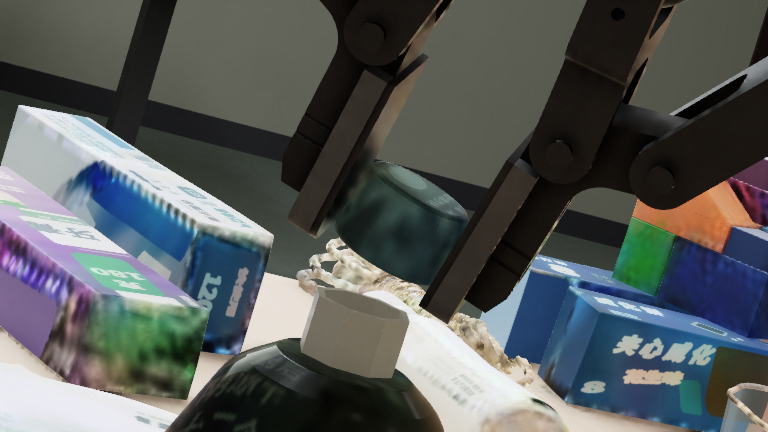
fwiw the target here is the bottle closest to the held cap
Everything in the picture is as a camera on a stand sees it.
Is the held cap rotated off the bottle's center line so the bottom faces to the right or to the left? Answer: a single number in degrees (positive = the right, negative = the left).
-12.3
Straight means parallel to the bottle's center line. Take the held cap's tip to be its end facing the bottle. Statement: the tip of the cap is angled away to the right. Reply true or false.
false
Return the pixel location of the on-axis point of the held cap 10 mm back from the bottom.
(408, 212)
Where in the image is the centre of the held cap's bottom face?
(383, 255)
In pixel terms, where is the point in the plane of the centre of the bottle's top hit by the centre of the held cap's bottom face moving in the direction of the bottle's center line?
(369, 299)
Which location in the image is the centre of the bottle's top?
(363, 304)
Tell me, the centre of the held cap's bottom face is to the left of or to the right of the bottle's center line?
right
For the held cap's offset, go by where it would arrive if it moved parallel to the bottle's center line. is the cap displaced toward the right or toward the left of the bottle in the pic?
toward the right
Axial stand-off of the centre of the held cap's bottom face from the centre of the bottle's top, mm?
9.3 mm
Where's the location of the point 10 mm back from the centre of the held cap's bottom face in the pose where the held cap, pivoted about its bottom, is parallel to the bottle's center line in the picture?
(398, 207)
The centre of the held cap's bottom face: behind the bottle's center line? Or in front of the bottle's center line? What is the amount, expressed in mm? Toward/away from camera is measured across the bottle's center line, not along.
6.5 mm behind
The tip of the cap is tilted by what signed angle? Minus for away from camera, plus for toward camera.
-3.9°
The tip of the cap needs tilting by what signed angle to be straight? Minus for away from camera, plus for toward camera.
+3.9°
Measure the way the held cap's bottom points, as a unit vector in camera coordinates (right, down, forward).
[-0.49, 0.84, 0.22]
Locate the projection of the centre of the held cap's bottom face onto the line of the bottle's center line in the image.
(377, 259)
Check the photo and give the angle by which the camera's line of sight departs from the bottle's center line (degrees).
78.3
